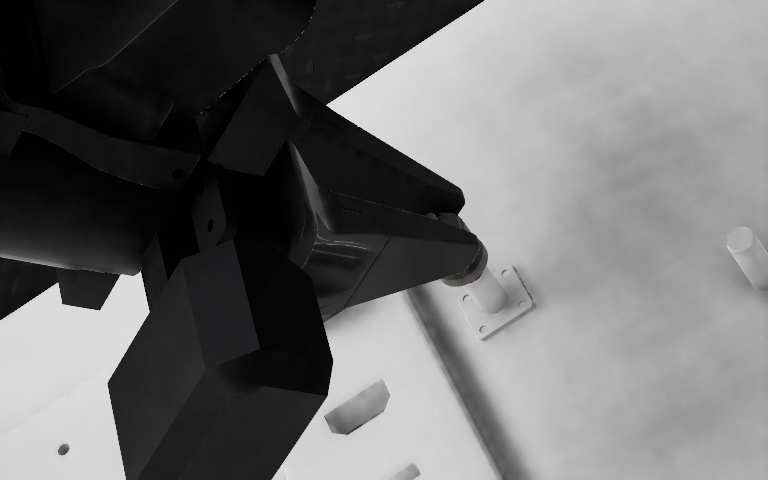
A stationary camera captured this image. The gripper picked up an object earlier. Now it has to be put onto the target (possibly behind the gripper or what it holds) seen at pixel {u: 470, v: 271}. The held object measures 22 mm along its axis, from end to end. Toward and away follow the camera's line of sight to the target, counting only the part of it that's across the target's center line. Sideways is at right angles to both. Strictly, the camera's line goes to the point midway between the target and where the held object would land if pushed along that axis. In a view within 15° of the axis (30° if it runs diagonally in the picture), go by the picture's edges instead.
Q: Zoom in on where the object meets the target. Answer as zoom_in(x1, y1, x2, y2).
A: zoom_in(400, 240, 500, 340)
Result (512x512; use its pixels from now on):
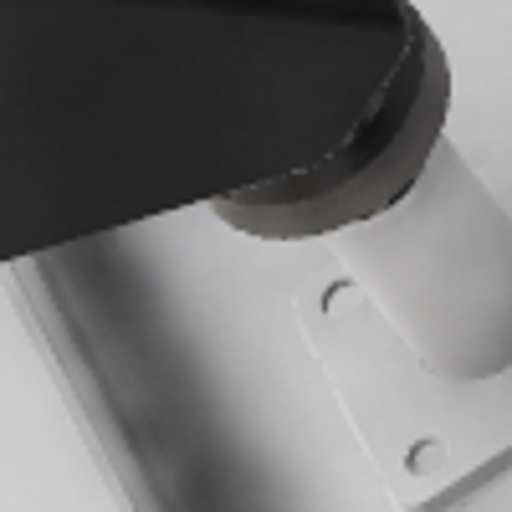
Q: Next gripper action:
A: Shift the object 2.7 mm toward the camera. Then push it straight on.
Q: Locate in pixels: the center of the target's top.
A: (361, 159)
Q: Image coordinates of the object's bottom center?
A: (324, 124)
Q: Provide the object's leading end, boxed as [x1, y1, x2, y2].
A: [194, 4, 455, 245]
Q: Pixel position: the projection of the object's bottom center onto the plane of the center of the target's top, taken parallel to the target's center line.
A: (331, 133)
